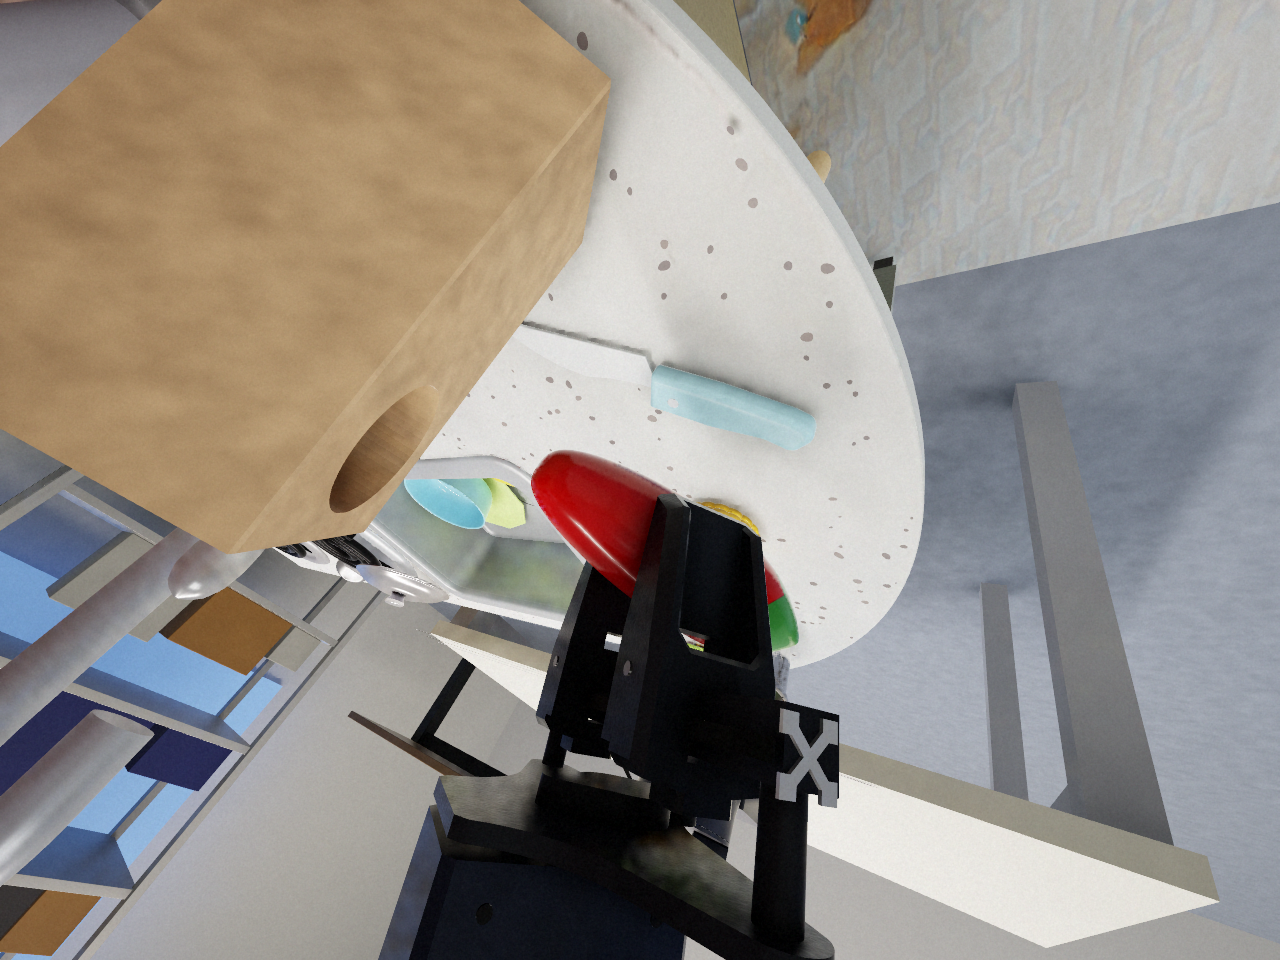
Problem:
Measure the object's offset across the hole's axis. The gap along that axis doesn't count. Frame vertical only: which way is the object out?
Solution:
Toward the top
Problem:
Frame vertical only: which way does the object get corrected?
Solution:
Toward the bottom
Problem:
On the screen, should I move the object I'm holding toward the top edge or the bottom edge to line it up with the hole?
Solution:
bottom
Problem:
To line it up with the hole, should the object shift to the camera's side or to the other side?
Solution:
the camera's side
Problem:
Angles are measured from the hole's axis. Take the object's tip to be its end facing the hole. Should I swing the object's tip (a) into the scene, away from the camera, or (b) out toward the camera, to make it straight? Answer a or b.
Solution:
a
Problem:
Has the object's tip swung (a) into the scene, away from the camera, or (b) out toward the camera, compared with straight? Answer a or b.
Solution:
b
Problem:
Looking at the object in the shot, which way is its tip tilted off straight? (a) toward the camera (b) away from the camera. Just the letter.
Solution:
a
